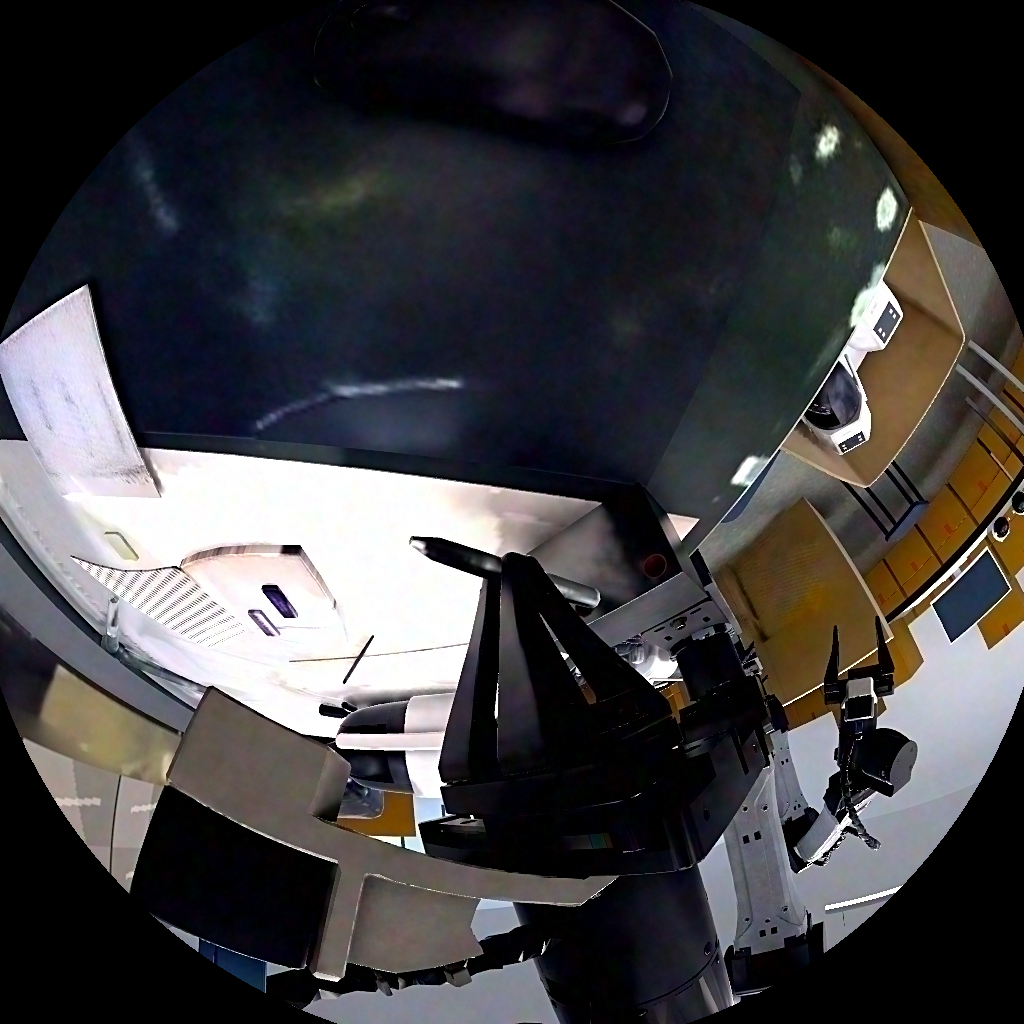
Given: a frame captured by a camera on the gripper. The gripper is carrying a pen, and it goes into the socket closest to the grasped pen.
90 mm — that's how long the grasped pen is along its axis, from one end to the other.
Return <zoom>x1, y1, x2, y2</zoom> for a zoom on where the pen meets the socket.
<zoom>550, 560, 650, 660</zoom>
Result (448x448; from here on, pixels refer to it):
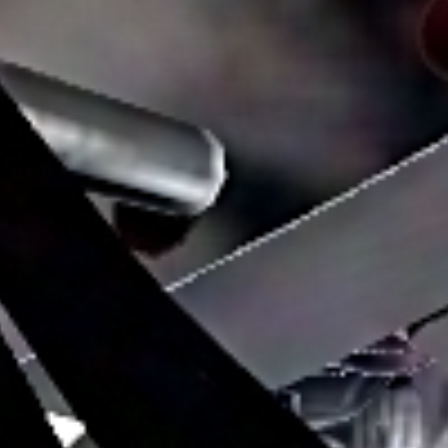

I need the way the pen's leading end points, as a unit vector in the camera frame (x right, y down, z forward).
[0.76, 0.34, 0.55]

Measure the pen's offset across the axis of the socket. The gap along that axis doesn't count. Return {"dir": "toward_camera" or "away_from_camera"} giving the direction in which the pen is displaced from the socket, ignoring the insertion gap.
{"dir": "toward_camera"}

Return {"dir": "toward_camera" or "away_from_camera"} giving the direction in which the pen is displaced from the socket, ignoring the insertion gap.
{"dir": "toward_camera"}

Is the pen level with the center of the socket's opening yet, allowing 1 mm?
no

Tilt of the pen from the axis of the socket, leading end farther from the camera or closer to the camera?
closer

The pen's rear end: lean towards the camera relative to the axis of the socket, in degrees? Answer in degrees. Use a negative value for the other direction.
-4

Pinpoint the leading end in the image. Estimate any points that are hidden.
(188, 172)

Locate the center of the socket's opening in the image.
(155, 205)

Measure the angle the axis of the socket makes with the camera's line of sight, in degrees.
37 degrees

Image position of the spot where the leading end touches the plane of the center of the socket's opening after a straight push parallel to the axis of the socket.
(214, 185)

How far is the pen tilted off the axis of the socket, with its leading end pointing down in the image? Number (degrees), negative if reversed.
-7

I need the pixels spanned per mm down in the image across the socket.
9.3

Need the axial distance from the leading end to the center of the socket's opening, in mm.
5.3 mm

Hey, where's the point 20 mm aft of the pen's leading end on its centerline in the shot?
(58, 133)
